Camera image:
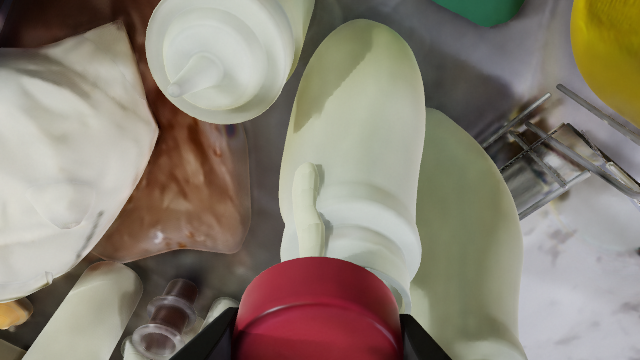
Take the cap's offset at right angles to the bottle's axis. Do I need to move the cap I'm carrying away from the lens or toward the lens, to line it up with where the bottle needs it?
I need to move it away from the lens.

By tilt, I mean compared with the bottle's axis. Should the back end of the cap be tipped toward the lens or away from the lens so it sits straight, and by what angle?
Away from the lens, 2.0°

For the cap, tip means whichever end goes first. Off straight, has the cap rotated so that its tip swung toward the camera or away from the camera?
Away from the camera

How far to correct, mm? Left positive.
-8.0 mm

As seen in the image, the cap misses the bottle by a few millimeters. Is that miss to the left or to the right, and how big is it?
To the left, 8.0 mm
